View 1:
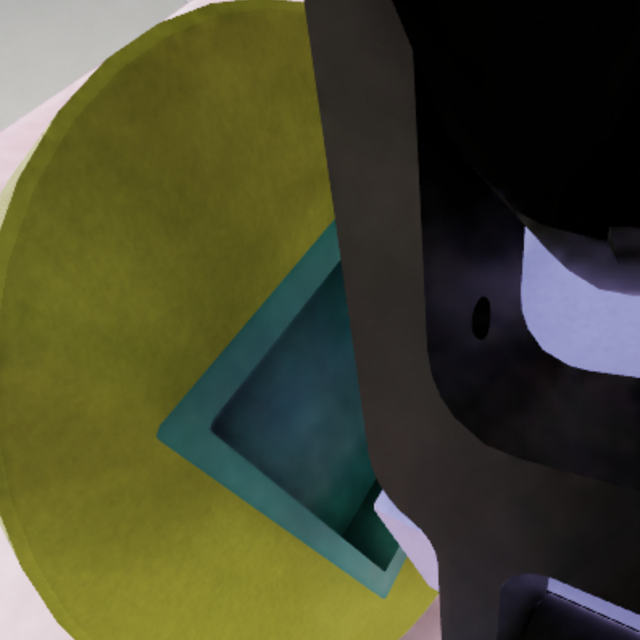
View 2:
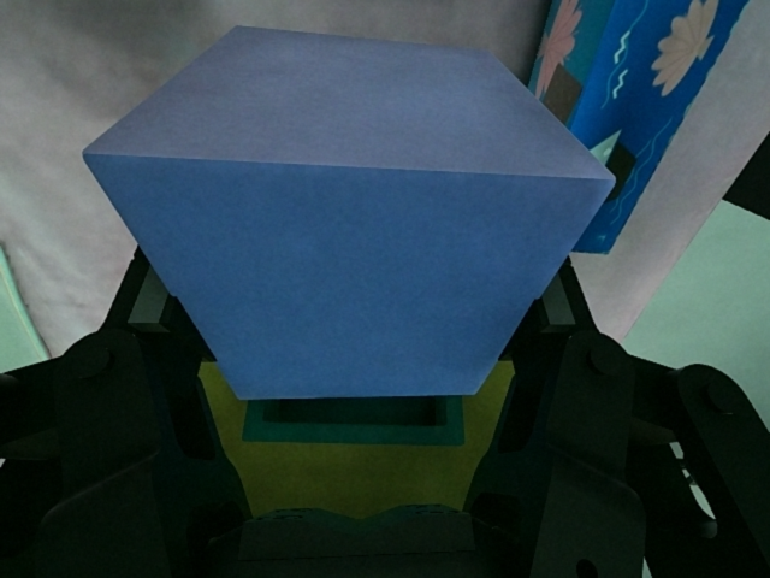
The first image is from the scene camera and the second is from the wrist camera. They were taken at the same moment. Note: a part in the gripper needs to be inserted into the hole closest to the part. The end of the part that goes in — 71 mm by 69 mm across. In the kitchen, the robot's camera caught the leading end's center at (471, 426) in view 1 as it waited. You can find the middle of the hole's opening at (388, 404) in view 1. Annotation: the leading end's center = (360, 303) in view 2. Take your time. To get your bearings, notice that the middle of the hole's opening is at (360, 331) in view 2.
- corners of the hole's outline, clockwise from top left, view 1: (393, 193), (481, 391), (385, 572), (206, 428)
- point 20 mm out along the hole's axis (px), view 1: (454, 414)
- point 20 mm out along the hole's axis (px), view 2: (359, 316)
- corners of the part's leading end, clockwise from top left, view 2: (280, 238), (439, 239), (475, 396), (238, 401)
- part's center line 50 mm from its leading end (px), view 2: (357, 174)
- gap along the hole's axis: 23.2 mm
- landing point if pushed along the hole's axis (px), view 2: (361, 322)
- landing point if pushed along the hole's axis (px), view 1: (394, 413)
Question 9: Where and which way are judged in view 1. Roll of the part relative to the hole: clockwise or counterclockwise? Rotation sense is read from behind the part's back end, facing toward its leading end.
counterclockwise
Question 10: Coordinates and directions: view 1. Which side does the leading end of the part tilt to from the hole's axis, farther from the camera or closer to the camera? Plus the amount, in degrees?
closer, 15.6 degrees
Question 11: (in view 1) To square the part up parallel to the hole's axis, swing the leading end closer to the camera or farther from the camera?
farther
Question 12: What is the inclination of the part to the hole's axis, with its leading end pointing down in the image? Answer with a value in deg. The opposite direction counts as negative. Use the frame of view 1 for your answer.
-8.8
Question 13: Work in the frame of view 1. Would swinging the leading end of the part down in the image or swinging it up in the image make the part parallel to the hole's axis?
down
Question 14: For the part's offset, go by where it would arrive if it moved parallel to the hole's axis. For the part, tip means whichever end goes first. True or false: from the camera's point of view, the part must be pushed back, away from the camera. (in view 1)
False
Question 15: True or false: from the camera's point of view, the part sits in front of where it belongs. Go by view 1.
False
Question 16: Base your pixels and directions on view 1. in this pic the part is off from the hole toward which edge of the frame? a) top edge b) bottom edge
b
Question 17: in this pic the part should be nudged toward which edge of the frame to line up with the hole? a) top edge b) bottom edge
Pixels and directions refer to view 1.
a
